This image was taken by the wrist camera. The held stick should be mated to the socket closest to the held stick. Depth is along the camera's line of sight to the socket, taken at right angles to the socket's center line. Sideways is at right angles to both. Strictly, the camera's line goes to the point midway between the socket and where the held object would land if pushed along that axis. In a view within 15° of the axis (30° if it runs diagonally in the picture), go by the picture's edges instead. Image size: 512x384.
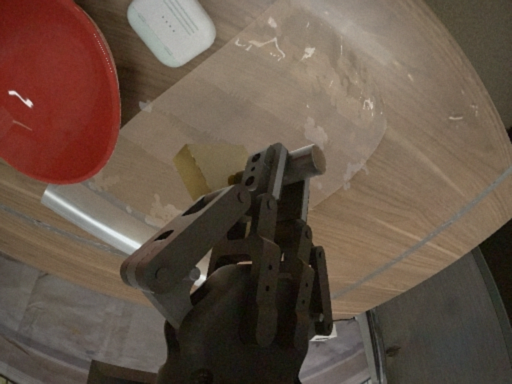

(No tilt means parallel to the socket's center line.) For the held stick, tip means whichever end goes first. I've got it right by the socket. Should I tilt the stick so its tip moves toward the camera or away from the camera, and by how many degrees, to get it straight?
Tip toward the camera, 12°

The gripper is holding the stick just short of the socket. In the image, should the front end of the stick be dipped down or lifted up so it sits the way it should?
down
